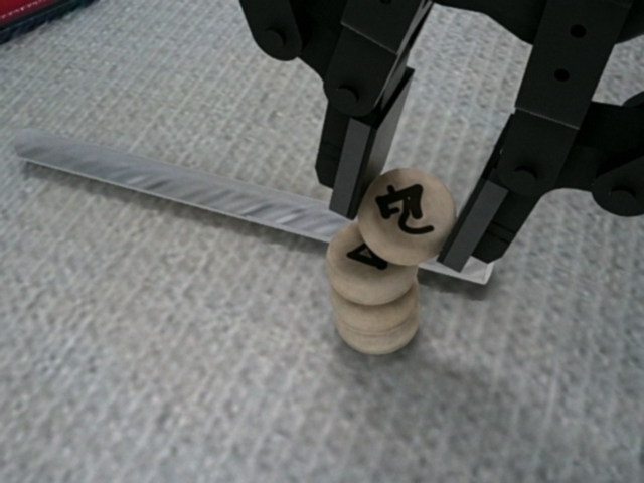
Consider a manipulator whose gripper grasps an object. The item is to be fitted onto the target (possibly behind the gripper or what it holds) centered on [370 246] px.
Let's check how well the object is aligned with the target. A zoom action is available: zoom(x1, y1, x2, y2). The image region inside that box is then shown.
zoom(270, 50, 540, 320)
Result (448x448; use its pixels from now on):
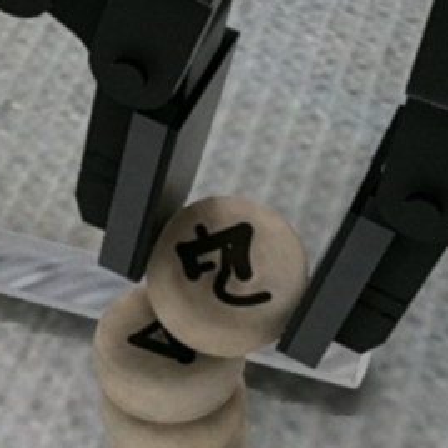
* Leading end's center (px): [221, 291]
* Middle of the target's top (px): [167, 326]
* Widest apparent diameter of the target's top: 144 px
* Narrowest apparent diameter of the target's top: 103 px
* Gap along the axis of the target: 5 mm
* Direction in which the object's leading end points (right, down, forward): [-0.07, 0.42, 0.91]
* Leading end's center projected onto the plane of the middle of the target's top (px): [221, 315]
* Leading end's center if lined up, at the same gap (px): [166, 302]
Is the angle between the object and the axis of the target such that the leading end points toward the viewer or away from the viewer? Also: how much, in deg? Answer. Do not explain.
Away, 20 degrees
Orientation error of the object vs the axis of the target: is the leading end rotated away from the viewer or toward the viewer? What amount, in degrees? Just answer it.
Away, 20 degrees
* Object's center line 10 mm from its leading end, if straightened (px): [219, 245]
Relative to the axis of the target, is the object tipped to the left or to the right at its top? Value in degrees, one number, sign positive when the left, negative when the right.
-10
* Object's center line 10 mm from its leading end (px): [232, 263]
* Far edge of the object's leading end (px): [221, 226]
